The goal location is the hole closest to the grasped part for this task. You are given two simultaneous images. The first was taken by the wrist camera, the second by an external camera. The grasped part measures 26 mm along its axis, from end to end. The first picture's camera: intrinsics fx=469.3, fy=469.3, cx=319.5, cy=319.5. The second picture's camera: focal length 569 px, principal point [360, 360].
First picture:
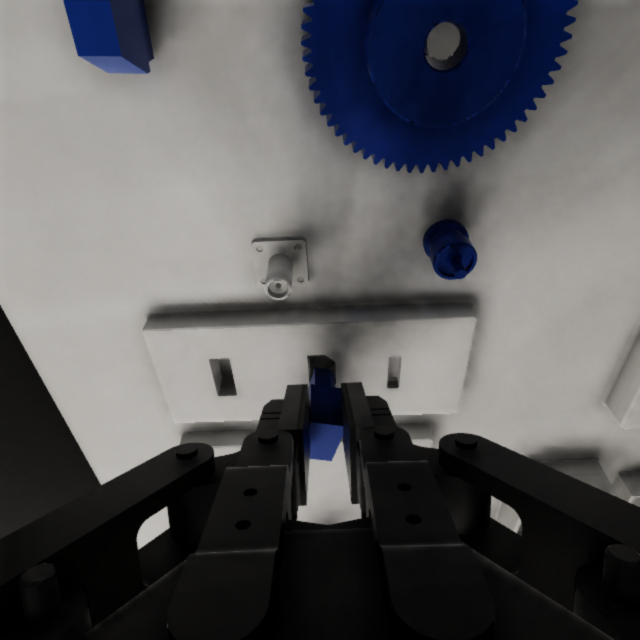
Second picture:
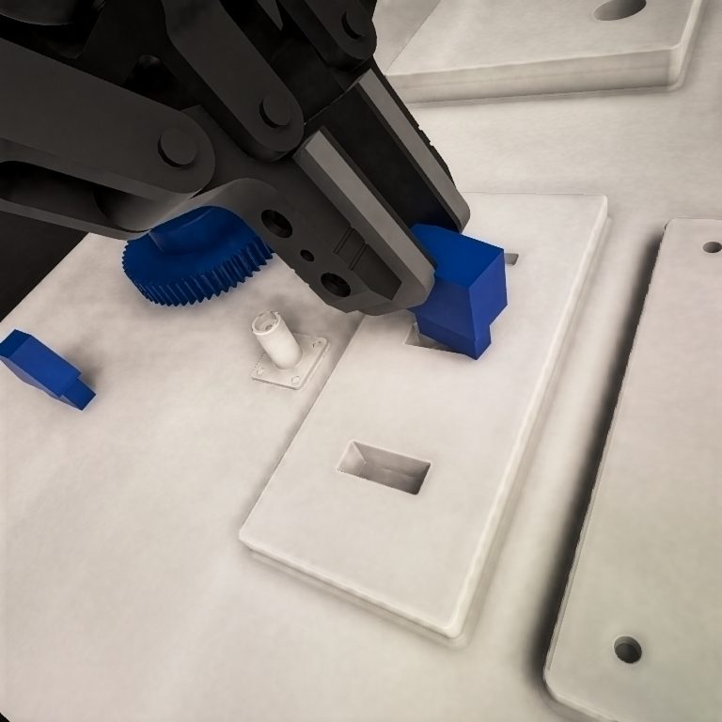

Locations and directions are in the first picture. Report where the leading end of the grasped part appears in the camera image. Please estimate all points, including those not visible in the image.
[320, 383]
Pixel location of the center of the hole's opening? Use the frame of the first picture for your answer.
[321, 373]
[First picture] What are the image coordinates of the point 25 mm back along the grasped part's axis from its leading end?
[321, 439]
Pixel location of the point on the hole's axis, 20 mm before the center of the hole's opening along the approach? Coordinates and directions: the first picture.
[322, 414]
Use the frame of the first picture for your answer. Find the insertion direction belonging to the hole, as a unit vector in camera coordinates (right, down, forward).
[-0.01, -0.61, 0.79]
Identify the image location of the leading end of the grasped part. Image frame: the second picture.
[456, 334]
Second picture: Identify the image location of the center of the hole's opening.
[445, 333]
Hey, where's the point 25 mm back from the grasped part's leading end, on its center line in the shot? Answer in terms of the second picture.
[443, 256]
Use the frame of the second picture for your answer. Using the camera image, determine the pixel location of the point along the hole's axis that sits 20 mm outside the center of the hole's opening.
[426, 273]
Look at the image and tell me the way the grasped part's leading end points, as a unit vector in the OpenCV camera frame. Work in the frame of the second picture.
[0.24, 0.60, 0.76]
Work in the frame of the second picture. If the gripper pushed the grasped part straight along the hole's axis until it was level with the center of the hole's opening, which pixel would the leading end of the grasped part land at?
[457, 338]
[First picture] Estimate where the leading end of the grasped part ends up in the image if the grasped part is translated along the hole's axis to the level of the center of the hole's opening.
[320, 380]
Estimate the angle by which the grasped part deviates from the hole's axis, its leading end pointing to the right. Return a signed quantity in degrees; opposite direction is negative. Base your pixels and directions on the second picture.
-4
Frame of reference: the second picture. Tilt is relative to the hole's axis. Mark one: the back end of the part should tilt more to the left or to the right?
left
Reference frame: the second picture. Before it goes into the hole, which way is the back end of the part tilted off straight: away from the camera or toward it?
The back end is tilted 2° toward the camera.
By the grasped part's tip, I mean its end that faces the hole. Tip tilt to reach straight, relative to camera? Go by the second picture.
2° toward the camera.
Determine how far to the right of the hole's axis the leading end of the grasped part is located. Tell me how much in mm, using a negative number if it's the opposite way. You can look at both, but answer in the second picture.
2.6
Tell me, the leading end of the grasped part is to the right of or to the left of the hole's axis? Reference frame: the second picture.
Right
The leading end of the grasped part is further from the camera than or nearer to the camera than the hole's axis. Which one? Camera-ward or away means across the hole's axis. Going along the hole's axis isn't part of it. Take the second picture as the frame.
Nearer
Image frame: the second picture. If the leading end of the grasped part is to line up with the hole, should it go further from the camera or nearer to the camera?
Further
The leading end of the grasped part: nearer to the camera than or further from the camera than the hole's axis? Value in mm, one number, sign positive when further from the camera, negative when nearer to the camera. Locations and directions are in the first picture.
3.6
